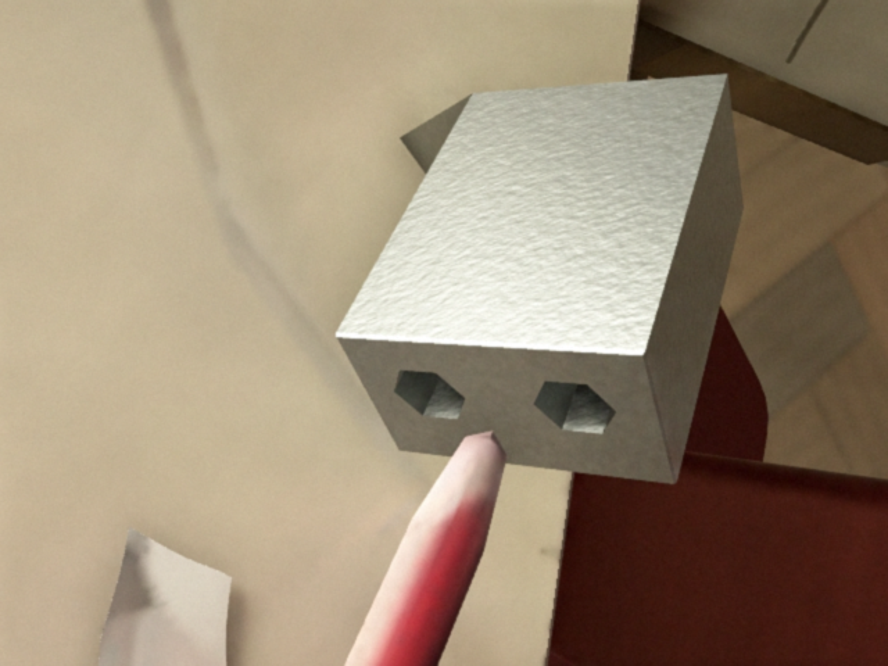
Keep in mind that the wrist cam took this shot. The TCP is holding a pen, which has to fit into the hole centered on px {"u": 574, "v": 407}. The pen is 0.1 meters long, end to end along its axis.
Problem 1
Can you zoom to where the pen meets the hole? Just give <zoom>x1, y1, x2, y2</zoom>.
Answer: <zoom>250, 126, 790, 666</zoom>
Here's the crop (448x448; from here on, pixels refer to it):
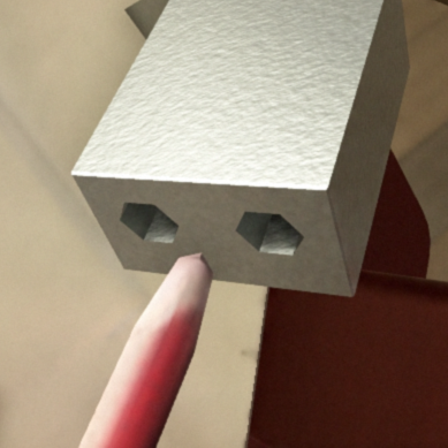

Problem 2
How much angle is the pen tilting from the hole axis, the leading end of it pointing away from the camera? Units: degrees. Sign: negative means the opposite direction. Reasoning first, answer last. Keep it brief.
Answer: If it were straight, the pen would be seen about 58° from end-on
It's seen about 61° from end-on
Its rear end leans 61 - 58 = 3° away from the camera, so its leading end points towards the camera
Answer: -3

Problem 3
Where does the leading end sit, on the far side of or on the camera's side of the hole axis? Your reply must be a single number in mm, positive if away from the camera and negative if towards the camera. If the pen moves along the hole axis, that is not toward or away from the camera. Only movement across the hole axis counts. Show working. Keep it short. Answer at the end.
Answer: Leading end at (201,252), hole at (269,233)
Gap along the axis ≈ 10.5 mm
Pushed straight in, it lands at (224,196)
Its miss has a component of 19.0 px towards the camera
Scale that way ≈ 3.92 px/mm
Offset = 19.0 / 3.92 = 4.8 mm
Answer: -4.8

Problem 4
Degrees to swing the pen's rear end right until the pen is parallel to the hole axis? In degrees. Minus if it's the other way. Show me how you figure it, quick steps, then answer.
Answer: Leading end at (201,252)
20 mm back along its center line: (146,380)
If it were straight, that would be at (151,378)
The difference has a component of 4.1 px left
At about 7.98 px/mm, that's 4.1 / 7.98 = 0.5 mm
Its rear end leans asin(0.5 / 20) = 1° that way, so its leading end points right
Answer: +1
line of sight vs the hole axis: 55°
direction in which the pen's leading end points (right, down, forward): [0.38, -0.75, 0.54]
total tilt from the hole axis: 4°
